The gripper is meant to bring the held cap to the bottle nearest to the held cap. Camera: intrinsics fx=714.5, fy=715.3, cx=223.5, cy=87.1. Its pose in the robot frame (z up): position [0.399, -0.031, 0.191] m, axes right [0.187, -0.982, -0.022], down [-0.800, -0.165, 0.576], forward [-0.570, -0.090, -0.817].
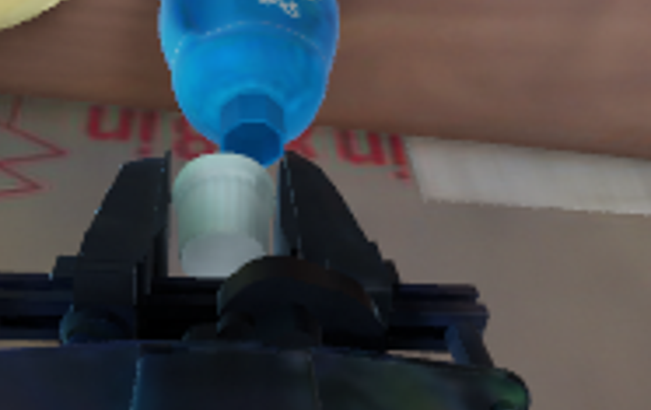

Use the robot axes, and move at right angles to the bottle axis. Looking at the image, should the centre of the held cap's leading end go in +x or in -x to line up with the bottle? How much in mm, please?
-x, 6.8 mm
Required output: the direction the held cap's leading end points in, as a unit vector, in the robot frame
[0.00, 0.02, -1.00]
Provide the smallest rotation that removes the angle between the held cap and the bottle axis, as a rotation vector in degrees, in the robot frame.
[-1, 0, 0]
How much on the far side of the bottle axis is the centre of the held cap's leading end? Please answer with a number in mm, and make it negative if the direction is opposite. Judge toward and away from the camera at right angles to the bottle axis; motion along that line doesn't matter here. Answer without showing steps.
-8.5
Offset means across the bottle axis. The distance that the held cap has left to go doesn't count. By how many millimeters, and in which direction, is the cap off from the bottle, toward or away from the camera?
8.5 mm toward the camera
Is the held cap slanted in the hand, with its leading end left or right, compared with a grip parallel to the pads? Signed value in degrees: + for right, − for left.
-0.1
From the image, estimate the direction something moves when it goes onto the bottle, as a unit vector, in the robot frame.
[0.00, 0.00, -1.00]
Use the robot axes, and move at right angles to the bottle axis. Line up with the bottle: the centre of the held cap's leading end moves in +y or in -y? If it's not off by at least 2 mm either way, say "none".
-y
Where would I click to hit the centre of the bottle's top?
[252, 144]
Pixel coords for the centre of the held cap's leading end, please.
[223, 189]
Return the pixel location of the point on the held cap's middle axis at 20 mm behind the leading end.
[223, 248]
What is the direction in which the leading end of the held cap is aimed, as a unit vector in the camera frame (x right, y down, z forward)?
[0.01, -0.58, 0.81]
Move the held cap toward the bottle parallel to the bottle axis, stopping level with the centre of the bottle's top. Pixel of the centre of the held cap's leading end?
[226, 121]
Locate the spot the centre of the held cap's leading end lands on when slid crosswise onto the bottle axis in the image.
[253, 213]
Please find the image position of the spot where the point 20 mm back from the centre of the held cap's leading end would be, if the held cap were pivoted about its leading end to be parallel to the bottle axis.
[222, 248]
